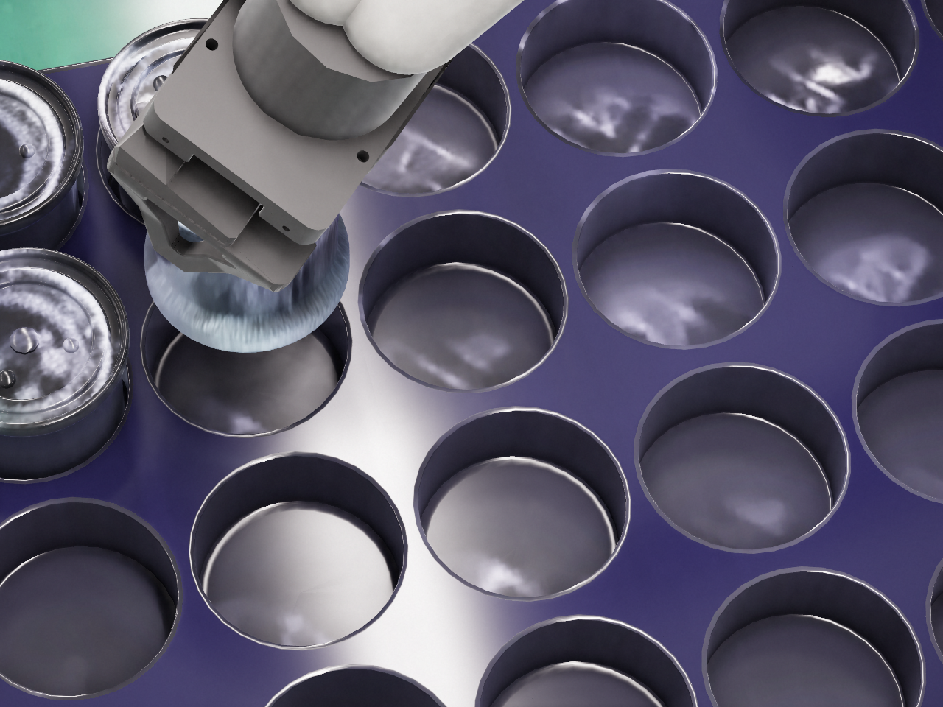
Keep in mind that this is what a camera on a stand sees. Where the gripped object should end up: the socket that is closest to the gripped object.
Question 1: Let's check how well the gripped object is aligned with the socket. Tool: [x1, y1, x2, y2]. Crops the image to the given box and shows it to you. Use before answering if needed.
[60, 20, 440, 400]
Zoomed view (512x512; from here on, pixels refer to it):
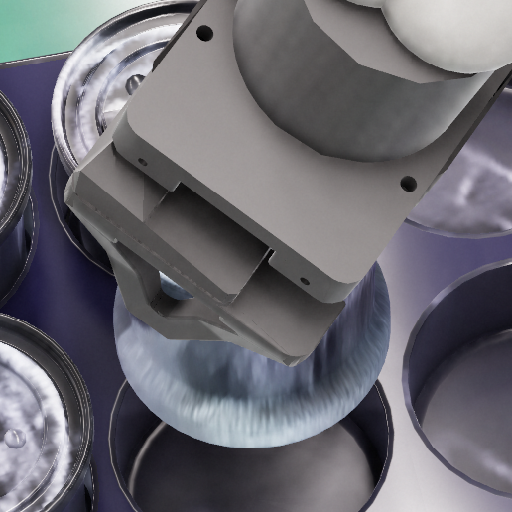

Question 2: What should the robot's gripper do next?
Shift the gripped object 0.001 m to the left and 0.009 m toward the viewer. Then slide it straight in.
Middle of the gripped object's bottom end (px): (253, 331)
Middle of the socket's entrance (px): (252, 435)
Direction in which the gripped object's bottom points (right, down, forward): [-0.03, 0.50, 0.86]
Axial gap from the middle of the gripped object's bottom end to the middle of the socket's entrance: 0.037 m
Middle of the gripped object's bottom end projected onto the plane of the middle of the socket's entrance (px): (256, 405)
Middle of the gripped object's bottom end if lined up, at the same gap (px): (249, 362)
